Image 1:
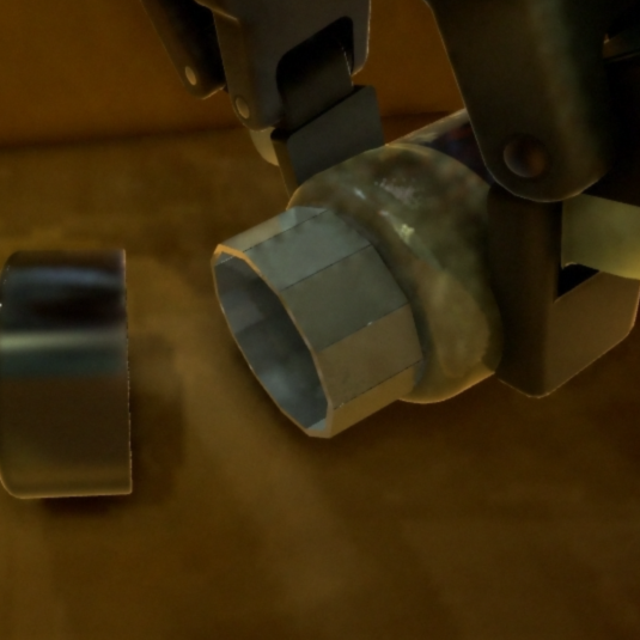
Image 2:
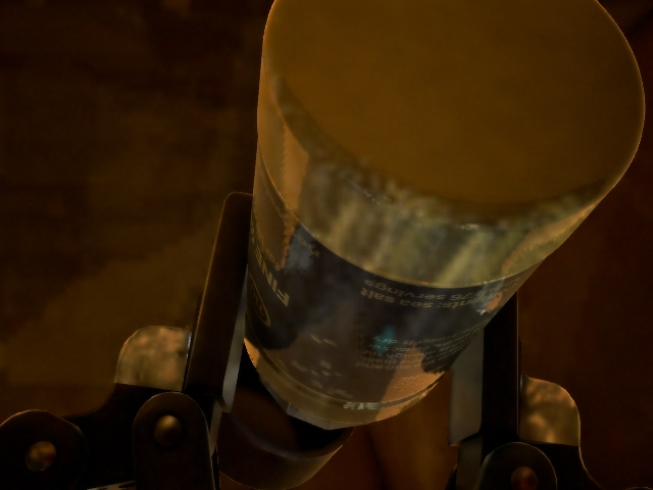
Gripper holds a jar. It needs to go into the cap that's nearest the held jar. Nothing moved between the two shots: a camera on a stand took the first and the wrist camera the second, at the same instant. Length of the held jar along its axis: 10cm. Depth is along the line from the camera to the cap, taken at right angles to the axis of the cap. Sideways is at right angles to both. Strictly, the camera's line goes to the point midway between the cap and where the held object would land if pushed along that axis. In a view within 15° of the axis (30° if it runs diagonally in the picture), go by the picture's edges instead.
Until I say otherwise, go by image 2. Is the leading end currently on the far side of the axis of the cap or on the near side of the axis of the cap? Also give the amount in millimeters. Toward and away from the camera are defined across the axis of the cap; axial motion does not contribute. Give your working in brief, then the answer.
Image 2: leading end at (333, 350), cap at (288, 381)
Image 1: leading end at (264, 341), cap at (128, 366)
Let g be the gap along the axis, d the offset away from image 2's camera, and s the offset to the right in image 2
s ≈ 4.2 mm
In image 2 it looks 12.5 mm out along the axis: 0.65 g + 0.76 d - 0.01 s = 12.5
In image 1 it looks 24.3 mm out along the axis: 1.0 g = 24.3
Solving: g = 24.3 mm, d = -4.3 mm
Answer: 4.3 mm to the near side
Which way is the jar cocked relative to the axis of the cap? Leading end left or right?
right
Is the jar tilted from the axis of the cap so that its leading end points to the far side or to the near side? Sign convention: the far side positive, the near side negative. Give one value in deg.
24
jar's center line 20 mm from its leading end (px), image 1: (357, 292)
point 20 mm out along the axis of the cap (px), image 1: (235, 362)
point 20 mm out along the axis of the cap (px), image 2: (320, 339)
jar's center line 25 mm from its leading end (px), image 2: (350, 309)
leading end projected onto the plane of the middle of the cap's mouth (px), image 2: (292, 401)
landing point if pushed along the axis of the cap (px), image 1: (127, 345)
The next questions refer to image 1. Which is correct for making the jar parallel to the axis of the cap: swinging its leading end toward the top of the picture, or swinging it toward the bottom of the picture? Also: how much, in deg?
25° up
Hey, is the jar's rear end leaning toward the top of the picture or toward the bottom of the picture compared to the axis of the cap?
up
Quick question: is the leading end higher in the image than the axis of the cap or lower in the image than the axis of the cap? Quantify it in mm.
3.7 mm higher
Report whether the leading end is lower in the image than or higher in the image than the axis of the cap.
higher
